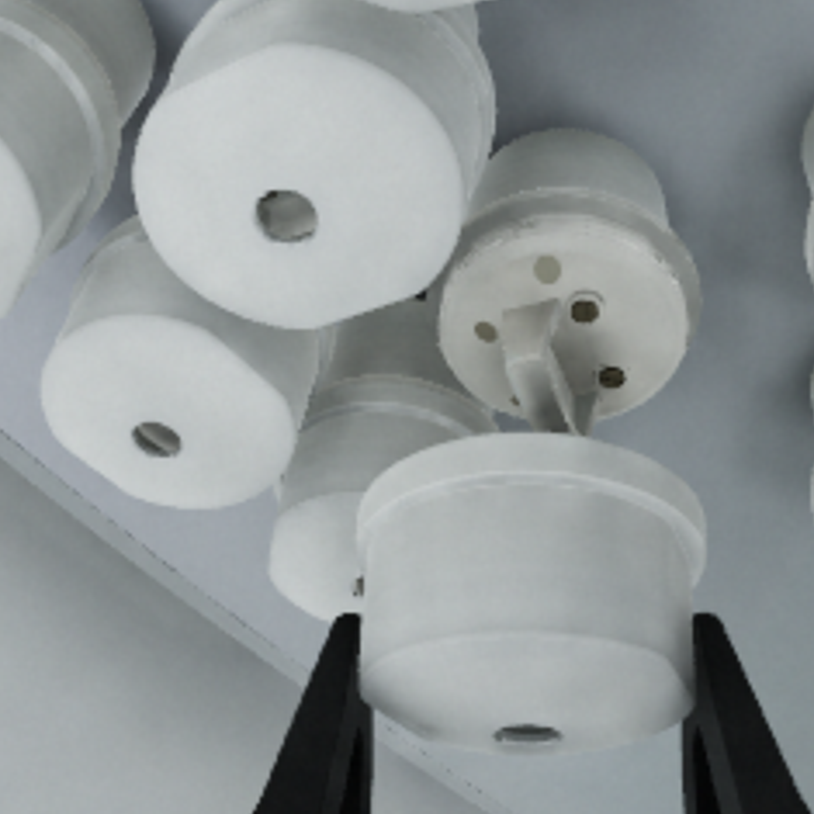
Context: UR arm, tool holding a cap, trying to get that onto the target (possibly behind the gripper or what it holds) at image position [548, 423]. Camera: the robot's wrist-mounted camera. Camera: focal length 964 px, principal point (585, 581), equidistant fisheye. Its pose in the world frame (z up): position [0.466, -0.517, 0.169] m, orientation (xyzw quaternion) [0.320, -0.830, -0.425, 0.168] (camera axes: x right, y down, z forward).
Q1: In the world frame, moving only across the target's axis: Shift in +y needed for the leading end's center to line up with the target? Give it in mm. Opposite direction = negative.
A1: -3.0
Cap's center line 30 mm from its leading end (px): (527, 727)
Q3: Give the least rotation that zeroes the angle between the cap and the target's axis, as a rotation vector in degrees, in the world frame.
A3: [6, 6, 0]
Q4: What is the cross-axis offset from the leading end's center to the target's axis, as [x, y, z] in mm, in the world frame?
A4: [-0.2, -3.0, 0.0]
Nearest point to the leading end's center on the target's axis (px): (545, 522)
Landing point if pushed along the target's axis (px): (534, 432)
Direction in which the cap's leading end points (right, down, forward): [-0.01, -0.89, 0.45]
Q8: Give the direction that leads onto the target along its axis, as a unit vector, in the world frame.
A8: [0.00, 0.00, -1.00]
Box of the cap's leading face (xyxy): [358, 430, 704, 605]
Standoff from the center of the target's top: 20.3 mm
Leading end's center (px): (531, 531)
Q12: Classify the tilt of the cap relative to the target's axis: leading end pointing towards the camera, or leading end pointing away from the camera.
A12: Towards
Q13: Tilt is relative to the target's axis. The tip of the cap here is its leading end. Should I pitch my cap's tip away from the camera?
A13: Yes.
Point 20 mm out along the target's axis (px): (545, 520)
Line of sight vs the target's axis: 45.0°
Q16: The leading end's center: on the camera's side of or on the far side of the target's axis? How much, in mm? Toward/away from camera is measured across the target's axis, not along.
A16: Far side, 2.2 mm
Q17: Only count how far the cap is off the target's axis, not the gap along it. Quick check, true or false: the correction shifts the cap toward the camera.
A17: True
